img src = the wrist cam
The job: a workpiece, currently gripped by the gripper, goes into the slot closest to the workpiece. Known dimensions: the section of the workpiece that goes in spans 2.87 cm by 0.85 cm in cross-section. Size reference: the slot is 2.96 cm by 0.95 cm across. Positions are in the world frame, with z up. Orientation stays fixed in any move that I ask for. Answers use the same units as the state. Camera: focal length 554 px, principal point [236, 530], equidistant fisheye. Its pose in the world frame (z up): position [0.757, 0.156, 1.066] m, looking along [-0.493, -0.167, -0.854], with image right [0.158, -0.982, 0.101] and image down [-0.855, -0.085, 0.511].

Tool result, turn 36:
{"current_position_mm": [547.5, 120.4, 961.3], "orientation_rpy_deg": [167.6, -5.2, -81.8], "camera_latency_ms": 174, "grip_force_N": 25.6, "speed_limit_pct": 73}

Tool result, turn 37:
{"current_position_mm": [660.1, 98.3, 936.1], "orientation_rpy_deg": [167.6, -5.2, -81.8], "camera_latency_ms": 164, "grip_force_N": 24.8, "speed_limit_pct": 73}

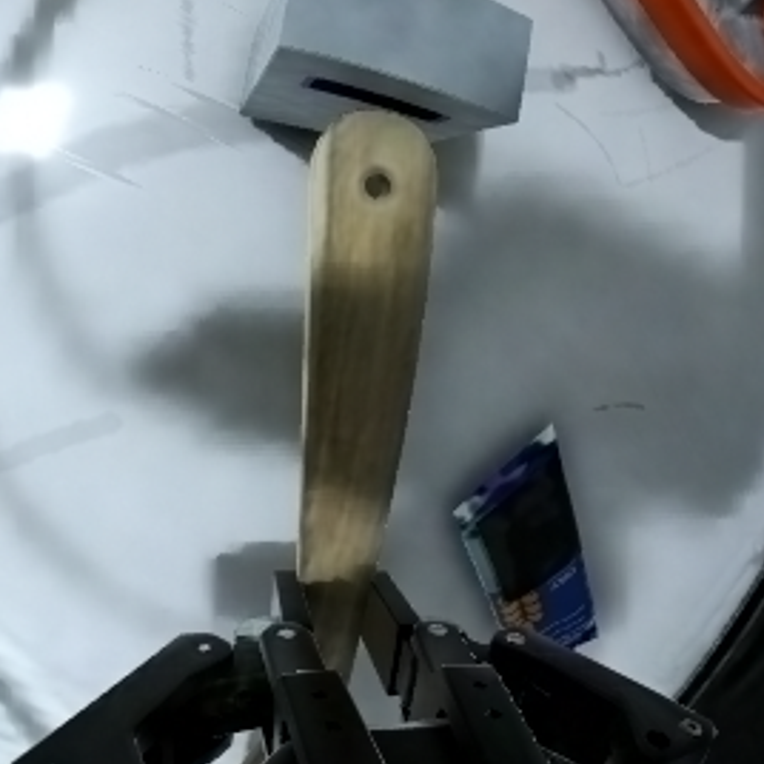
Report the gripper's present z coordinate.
936.1 mm

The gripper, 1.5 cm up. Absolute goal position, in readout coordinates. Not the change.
[660.1, 98.3, 951.1]

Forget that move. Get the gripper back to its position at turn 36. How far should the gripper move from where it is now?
[-112.6, 22.1, 25.2]

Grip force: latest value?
24.8 N
